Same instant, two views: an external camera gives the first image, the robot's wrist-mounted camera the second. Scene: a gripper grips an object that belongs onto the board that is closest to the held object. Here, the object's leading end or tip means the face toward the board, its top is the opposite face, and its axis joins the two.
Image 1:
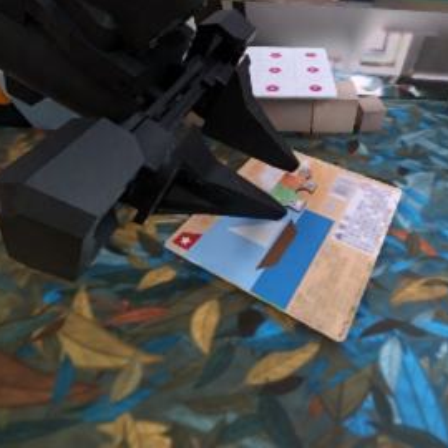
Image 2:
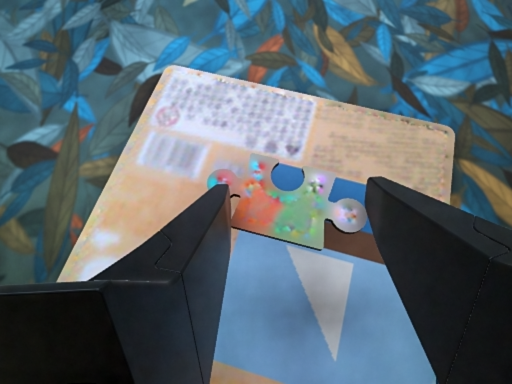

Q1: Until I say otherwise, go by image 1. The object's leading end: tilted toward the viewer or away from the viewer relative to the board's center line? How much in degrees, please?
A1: Toward, 1°
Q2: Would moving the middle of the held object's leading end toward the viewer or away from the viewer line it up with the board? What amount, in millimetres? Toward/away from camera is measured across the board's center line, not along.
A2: Away, 6.1 mm
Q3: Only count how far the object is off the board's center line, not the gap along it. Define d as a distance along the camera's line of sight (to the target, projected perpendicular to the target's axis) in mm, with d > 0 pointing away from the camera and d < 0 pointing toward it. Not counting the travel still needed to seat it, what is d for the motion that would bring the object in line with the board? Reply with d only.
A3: 6.1
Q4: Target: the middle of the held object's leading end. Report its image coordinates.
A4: (292,193)
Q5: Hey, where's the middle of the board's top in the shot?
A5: (295,214)
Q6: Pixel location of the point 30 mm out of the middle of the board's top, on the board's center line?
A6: (295,189)
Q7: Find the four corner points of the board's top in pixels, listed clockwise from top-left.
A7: (161,245), (268,141), (403,190), (343,345)
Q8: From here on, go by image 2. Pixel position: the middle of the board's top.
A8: (264,229)
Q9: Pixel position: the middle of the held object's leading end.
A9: (284,201)
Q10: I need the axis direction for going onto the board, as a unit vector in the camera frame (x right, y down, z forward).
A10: [0.01, 0.40, 0.91]
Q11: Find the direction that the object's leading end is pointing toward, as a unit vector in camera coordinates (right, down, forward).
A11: [0.01, 0.37, 0.93]
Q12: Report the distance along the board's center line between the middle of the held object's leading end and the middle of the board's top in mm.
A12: 32.9 mm
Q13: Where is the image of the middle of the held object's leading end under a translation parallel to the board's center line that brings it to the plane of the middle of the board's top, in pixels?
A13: (279,231)
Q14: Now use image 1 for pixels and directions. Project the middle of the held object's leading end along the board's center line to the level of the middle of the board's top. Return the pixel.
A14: (292,220)
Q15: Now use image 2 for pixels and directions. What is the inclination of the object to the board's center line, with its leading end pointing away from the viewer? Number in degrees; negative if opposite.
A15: 2
